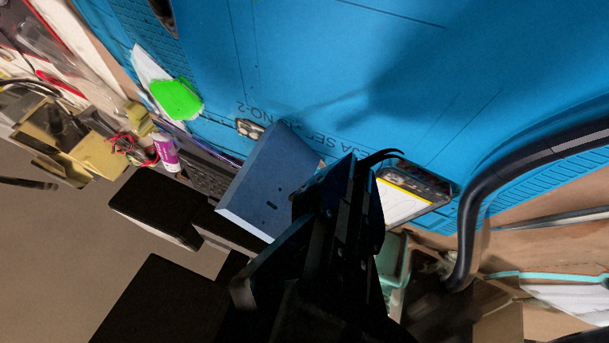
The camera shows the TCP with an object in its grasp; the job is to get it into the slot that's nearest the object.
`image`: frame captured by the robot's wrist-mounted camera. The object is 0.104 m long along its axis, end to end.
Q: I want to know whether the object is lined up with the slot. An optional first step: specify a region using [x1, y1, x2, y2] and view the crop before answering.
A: [240, 140, 340, 240]
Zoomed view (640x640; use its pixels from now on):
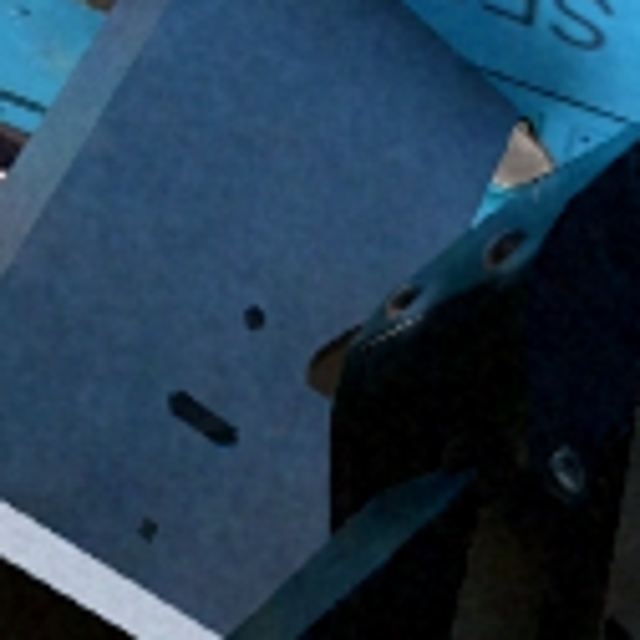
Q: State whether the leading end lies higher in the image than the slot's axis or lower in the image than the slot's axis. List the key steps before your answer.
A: Leading end at [319, 385], slot at [203, 420]
Gap along the axis ≈ 26.8 mm
Pushed straight in, it lands at [216, 400]
Its miss has a component of 17.6 px toward the top of the picture
Scale that way ≈ 6.74 px/mm
Offset = 17.6 / 6.74 = 2.6 mm
=> higher
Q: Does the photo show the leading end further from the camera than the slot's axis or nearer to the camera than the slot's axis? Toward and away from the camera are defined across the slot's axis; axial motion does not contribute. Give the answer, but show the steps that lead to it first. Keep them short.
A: Leading end at [319, 385], slot at [203, 420]
Gap along the axis ≈ 26.8 mm
Pushed straight in, it lands at [216, 400]
Its miss has a component of 15.1 px further from the camera
Scale that way ≈ 5.76 px/mm
Offset = 15.1 / 5.76 = 2.6 mm
=> further
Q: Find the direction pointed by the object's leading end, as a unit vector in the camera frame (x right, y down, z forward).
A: [-0.64, 0.36, 0.68]
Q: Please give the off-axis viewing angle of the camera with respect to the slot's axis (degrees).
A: 31
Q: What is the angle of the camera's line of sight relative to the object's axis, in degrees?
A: 41
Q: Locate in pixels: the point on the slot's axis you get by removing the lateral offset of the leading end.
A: [306, 406]
